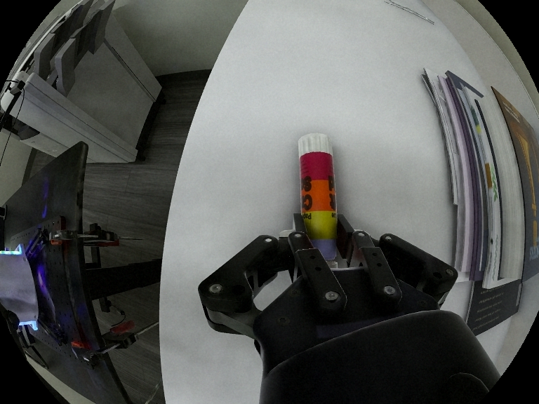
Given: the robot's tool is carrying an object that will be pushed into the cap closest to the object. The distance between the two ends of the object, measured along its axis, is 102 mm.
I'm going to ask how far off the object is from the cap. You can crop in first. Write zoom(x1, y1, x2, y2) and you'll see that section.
zoom(250, 130, 400, 280)
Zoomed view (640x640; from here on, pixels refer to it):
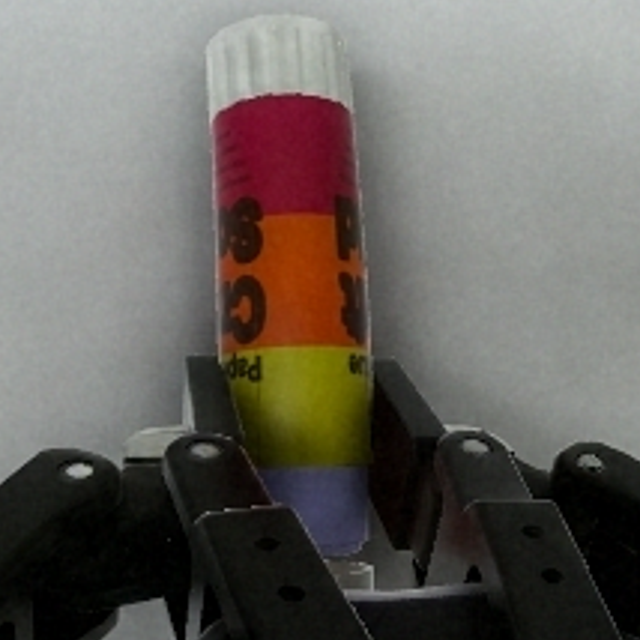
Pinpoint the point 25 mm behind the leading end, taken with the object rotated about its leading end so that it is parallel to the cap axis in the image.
[296, 419]
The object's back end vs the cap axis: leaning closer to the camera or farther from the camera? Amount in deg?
0.2 degrees closer
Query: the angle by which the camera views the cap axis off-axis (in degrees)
83.6
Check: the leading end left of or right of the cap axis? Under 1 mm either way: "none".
none
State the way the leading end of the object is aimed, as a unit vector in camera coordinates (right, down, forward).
[-0.01, 0.98, -0.19]
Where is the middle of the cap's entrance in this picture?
[297, 568]
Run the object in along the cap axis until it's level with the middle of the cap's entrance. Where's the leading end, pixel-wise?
[297, 569]
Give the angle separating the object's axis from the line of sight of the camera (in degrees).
84.4
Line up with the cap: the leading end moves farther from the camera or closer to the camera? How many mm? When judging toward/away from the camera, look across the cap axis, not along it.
Hard to tell from this view: somewhere between 15.0 mm closer and 6.0 mm farther. I'd look again from closer, or from another side.
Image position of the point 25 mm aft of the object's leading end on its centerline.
[296, 419]
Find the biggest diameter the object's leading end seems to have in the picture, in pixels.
130
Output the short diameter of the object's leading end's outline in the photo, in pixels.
13
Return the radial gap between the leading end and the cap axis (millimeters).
1.5
